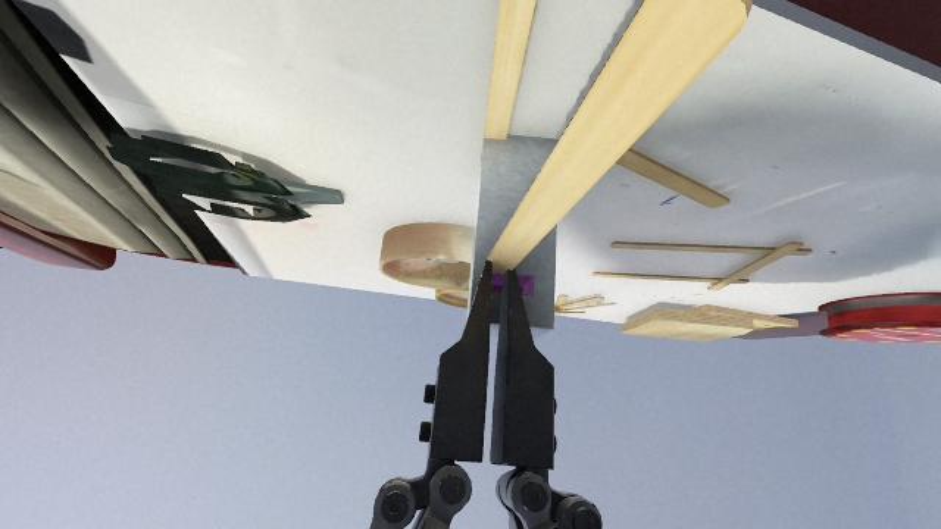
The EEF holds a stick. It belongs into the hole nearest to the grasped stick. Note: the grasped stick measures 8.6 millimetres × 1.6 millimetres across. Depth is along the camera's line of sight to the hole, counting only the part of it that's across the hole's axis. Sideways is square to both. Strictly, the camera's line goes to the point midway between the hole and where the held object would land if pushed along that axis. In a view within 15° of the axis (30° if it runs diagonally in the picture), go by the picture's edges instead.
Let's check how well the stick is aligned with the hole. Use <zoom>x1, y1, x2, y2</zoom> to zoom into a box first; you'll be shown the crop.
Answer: <zoom>410, 200, 560, 350</zoom>
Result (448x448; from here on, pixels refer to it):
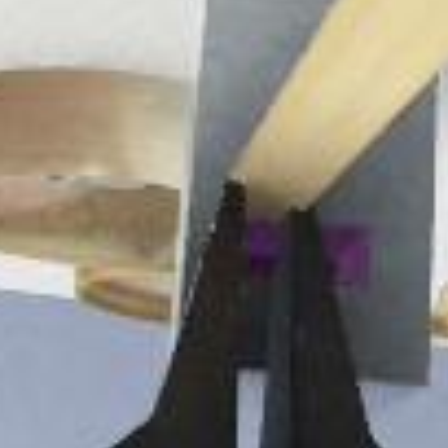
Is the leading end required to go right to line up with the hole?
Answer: Yes
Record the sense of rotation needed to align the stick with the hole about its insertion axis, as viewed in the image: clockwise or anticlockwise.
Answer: anticlockwise
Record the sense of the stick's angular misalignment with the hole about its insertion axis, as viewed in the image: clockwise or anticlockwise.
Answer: clockwise
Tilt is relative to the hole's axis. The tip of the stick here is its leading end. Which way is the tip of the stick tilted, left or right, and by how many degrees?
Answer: Left, 4 degrees
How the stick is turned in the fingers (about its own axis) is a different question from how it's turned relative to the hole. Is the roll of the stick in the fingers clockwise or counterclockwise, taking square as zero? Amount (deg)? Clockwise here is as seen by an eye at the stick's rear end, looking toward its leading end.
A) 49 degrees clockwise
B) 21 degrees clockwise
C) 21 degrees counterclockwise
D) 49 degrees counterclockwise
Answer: B
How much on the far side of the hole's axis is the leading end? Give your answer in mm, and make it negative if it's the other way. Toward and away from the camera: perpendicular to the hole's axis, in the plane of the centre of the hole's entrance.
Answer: 1.0
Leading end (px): (255, 205)
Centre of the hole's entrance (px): (302, 250)
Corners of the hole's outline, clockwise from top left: (247, 219), (360, 229), (358, 282), (243, 272)
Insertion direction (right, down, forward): [-0.04, 0.26, 0.96]
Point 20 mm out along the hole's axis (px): (328, 206)
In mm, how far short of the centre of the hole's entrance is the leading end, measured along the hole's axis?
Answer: Can't tell exactly from nearly end-on: roughly 1 to 17 mm. A look from the side would settle it.
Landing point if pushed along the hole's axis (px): (251, 217)
